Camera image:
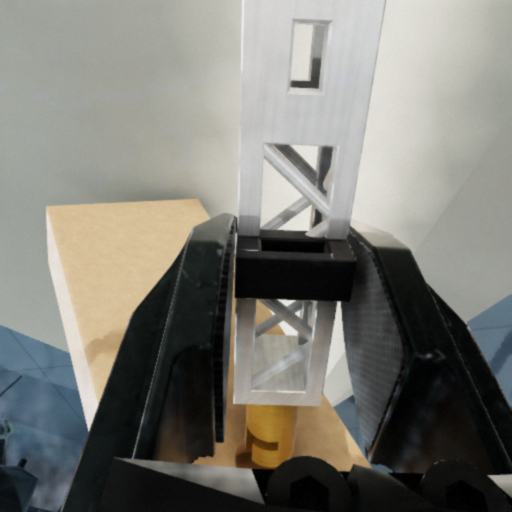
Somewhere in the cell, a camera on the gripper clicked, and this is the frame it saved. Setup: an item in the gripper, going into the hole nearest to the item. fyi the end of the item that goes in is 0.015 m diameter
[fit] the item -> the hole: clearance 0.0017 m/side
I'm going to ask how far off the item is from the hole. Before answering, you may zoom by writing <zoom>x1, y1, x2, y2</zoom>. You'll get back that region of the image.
<zoom>190, 242, 460, 512</zoom>
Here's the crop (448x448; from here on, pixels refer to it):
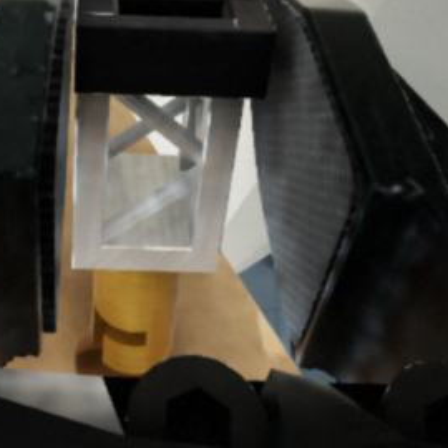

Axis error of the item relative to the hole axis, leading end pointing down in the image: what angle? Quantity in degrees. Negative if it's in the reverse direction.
11

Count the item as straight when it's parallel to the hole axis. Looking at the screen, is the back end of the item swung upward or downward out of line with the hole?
upward

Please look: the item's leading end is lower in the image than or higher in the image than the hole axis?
Higher

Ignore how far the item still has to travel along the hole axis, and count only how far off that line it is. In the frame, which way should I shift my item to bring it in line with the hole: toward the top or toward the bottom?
bottom

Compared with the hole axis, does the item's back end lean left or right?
Left

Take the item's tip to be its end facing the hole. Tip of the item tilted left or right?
Right

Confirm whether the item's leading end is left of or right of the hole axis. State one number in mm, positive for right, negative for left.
0.2
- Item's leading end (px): [131, 339]
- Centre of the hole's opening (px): [122, 363]
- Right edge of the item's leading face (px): [171, 339]
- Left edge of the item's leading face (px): [90, 340]
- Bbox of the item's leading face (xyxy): [91, 306, 171, 377]
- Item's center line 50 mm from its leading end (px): [149, 120]
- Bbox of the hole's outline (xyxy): [75, 315, 169, 416]
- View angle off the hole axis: 30°
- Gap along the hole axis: 5.0 mm
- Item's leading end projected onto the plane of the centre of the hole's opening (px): [123, 352]
